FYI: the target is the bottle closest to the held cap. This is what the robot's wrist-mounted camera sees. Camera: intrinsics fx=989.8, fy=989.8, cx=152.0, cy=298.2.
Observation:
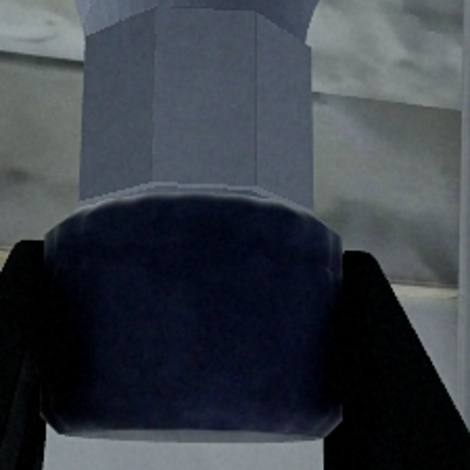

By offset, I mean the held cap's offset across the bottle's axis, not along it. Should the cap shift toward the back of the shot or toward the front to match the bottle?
Toward the back

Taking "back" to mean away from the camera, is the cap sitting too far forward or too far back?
too far forward
